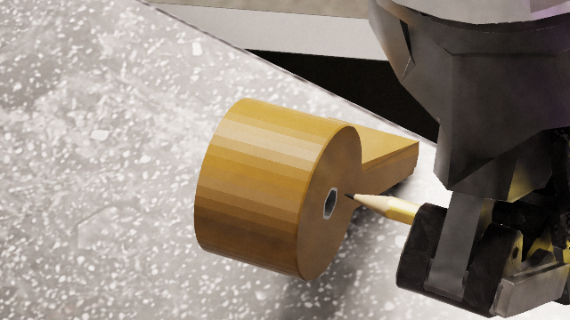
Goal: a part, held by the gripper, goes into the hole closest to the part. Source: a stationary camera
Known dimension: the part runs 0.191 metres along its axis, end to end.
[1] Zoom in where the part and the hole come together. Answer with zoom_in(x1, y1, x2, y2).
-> zoom_in(320, 140, 420, 240)
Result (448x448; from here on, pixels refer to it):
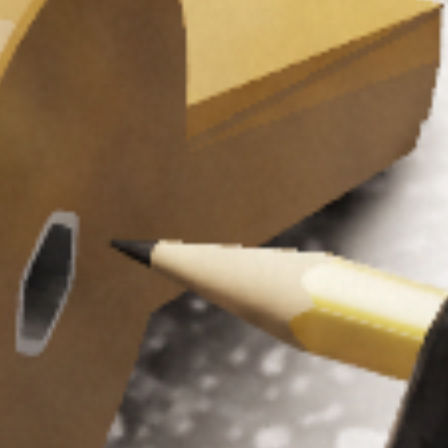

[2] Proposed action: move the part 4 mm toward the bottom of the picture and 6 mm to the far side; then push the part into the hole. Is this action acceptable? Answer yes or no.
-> No. That move goes the wrong way. Shift the part 4 mm toward the bottom of the picture and 6 mm to the near side. Then push it straight in.

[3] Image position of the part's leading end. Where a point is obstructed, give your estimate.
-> (110, 242)

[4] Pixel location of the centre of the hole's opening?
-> (46, 282)

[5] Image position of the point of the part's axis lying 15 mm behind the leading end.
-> (308, 300)

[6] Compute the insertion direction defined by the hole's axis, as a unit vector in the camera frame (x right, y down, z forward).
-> [-0.91, -0.25, 0.34]

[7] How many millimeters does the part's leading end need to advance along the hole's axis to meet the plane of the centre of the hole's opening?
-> 2 mm

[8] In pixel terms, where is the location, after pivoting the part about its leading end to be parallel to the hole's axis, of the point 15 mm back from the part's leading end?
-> (309, 298)

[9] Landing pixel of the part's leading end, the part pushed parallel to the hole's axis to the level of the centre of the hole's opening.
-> (86, 235)
